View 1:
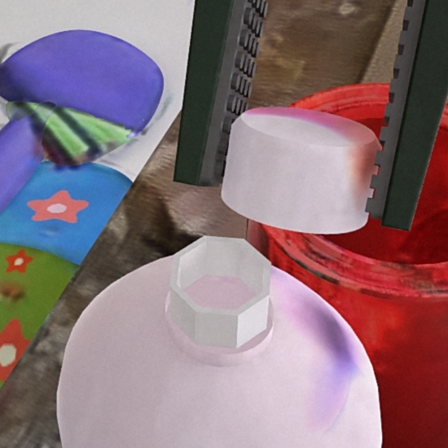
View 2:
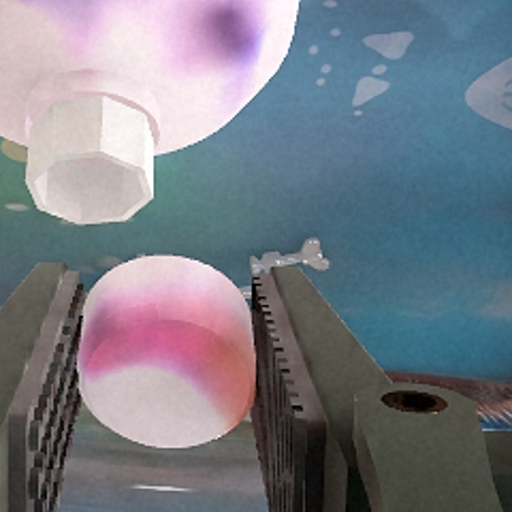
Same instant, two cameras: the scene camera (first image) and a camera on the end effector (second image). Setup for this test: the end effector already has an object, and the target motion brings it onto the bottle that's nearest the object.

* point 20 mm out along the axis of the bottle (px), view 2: [84, 288]
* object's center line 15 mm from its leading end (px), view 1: [305, 129]
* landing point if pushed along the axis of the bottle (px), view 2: [167, 191]
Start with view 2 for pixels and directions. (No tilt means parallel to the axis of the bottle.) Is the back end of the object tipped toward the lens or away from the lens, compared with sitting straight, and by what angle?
Toward the lens, 27°
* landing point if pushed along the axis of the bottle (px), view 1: [283, 290]
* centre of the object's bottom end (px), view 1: [293, 204]
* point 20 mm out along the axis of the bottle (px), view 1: [222, 211]
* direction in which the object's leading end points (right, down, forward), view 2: [0.03, -0.44, 0.90]
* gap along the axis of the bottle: 27 mm
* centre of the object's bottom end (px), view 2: [167, 326]
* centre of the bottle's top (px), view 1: [220, 274]
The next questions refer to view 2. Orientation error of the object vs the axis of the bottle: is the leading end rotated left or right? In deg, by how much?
right, 1°
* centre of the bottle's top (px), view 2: [89, 189]
